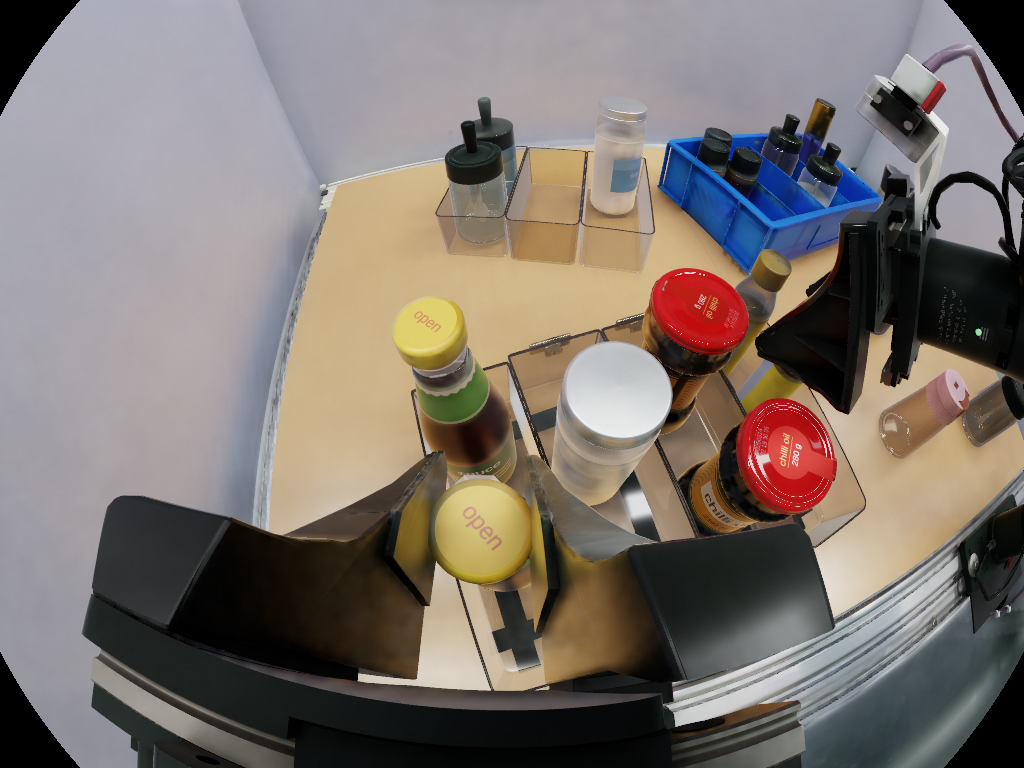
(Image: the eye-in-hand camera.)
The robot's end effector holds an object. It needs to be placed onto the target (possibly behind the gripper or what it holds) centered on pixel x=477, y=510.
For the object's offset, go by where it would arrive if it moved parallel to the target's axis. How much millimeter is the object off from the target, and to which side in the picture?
1.9 mm to the right
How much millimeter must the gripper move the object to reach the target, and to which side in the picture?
1.9 mm to the left
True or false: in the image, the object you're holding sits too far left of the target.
False
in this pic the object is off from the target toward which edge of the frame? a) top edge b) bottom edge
b
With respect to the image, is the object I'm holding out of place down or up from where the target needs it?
down
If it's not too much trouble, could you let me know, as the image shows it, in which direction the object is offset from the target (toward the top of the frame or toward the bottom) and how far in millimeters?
Toward the bottom of the frame, 8.7 mm
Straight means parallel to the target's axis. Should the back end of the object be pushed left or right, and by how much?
Left, 5.1°
